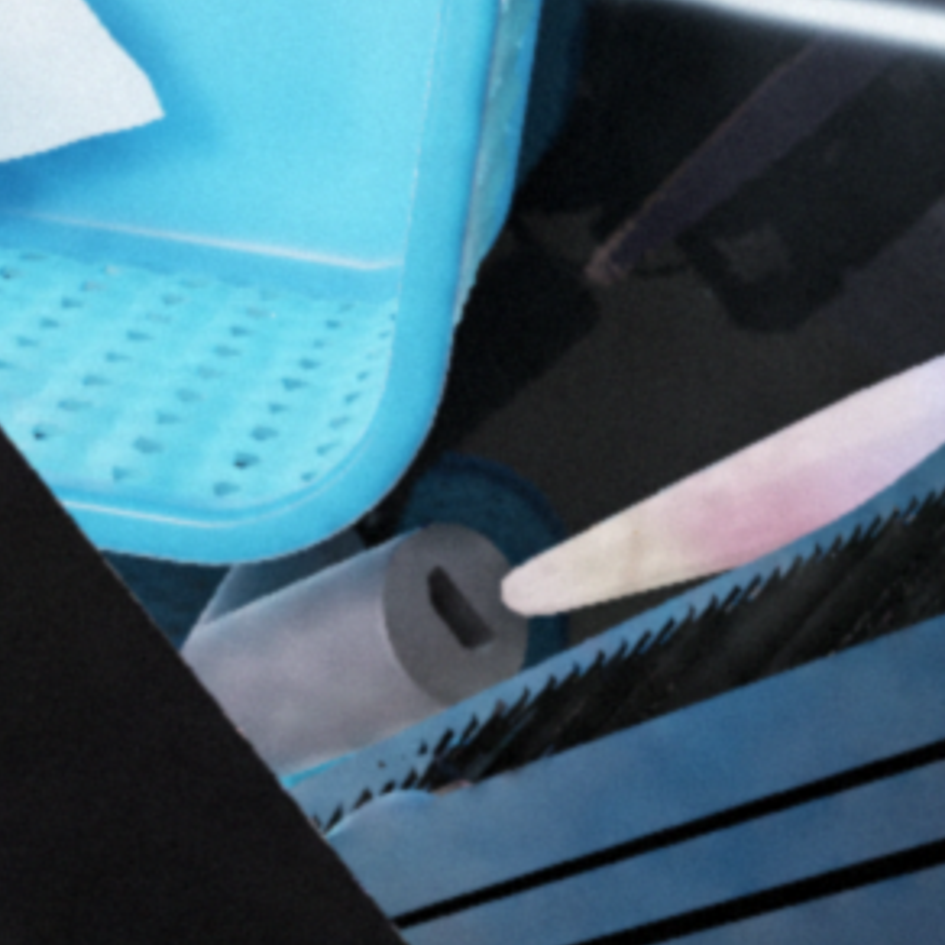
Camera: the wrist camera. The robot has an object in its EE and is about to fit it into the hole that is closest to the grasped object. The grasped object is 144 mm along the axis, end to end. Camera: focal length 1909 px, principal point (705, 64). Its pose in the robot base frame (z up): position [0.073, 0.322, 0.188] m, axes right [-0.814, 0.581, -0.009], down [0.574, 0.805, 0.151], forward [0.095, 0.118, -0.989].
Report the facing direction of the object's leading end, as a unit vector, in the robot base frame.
[0.85, 0.00, -0.53]

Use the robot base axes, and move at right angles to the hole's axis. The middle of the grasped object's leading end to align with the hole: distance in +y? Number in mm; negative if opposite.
-1.7

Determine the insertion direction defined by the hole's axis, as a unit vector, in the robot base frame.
[0.86, 0.00, -0.51]

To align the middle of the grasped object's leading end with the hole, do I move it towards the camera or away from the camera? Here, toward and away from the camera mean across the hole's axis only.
Towards

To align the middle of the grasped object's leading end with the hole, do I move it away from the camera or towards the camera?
Towards

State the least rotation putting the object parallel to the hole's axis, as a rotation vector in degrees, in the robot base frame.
[0, -2, 0]

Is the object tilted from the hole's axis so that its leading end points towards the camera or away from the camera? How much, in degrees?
Away, 2°

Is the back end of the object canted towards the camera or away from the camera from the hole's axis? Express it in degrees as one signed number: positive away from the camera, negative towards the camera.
-2
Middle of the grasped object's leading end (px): (508, 601)
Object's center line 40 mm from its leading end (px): (888, 455)
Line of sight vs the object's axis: 40°
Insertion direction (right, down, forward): [-0.70, 0.42, 0.58]
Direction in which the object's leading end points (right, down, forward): [-0.68, 0.41, 0.61]
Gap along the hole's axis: 2.7 mm
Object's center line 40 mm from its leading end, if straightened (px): (897, 445)
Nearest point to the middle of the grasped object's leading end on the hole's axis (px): (479, 604)
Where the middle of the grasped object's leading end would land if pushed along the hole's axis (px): (486, 609)
